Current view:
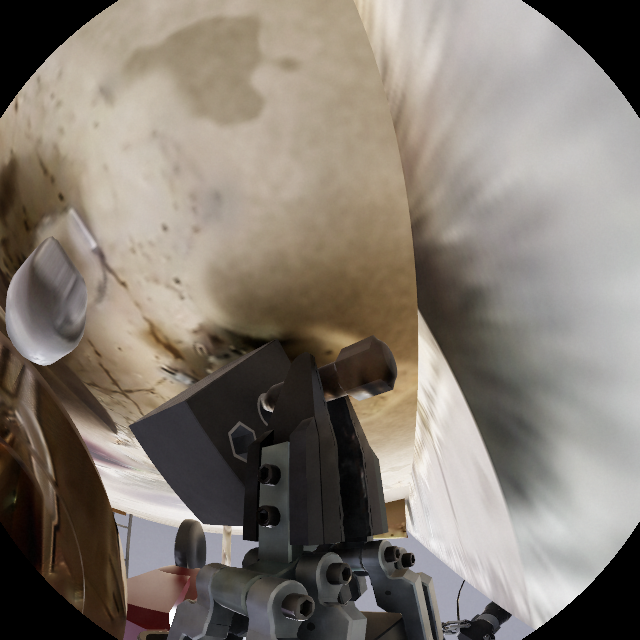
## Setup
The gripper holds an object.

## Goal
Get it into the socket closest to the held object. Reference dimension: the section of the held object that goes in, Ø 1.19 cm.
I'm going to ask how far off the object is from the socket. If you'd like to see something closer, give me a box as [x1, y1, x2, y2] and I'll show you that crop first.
[210, 310, 390, 490]
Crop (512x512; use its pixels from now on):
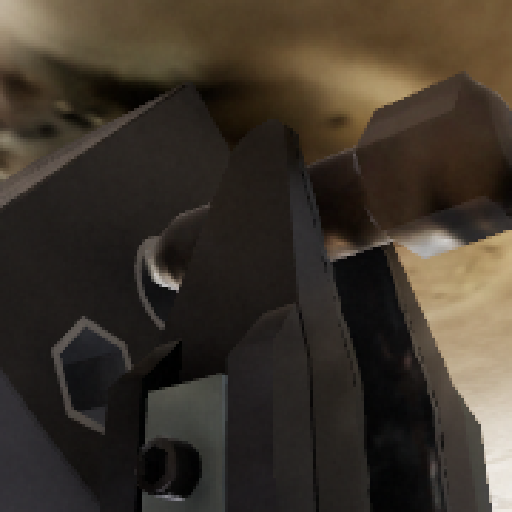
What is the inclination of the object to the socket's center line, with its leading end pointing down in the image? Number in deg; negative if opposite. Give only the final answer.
-2
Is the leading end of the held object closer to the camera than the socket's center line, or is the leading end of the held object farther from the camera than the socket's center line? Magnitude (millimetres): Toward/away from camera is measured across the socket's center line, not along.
Closer, 5.5 mm
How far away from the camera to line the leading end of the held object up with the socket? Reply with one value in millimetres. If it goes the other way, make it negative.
+5.5
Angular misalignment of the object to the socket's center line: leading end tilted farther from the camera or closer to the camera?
Farther
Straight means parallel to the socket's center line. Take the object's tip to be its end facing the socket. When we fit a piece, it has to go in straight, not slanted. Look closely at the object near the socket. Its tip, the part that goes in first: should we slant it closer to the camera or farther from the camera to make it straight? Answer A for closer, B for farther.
A
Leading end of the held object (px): x=158, y=267
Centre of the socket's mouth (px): x=171, y=287
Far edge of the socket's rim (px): x=193, y=278
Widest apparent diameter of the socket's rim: 91 px
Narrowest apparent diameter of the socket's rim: 51 px
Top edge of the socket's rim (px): x=154, y=245
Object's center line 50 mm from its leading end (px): x=477, y=154
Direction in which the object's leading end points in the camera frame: [-0.80, 0.41, 0.45]
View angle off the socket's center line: 56°
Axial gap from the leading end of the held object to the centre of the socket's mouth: 2.9 mm
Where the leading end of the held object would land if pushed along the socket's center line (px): x=142, y=272
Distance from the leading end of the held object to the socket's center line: 6.5 mm
